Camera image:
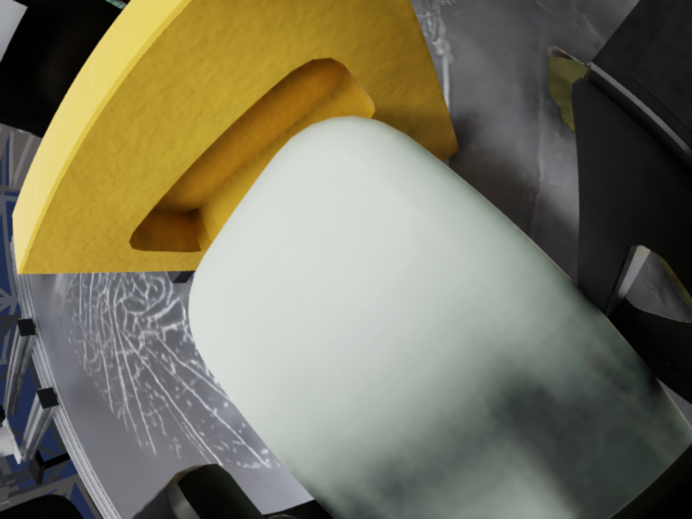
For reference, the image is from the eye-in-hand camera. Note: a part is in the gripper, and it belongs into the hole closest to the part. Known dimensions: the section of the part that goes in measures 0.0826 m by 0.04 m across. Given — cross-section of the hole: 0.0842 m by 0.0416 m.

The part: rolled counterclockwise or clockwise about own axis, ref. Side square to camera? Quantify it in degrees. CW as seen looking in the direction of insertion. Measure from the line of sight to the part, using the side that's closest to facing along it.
19° counterclockwise
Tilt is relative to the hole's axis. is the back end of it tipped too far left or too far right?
right
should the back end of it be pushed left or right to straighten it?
left
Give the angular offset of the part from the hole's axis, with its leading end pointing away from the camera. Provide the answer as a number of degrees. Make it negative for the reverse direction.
9
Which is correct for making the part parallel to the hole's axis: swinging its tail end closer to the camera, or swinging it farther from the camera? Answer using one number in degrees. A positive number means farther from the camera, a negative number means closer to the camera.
9
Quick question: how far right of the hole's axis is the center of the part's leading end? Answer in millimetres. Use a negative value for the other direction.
1.0
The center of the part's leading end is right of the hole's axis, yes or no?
yes
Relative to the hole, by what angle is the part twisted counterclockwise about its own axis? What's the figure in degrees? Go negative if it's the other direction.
-1
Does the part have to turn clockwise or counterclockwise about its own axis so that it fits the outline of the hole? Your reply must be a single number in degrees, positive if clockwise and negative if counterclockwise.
-1
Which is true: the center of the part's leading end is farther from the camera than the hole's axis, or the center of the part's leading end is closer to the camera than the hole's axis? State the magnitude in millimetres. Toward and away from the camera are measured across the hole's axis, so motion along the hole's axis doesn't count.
8.5 mm farther
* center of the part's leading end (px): (267, 212)
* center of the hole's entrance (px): (246, 176)
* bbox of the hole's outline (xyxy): [119, 44, 382, 253]
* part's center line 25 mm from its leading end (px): (318, 268)
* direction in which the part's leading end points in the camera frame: [-0.66, -0.68, 0.31]
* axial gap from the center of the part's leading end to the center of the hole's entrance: 10.0 mm
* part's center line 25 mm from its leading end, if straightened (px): (303, 283)
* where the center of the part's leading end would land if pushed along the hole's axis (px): (255, 187)
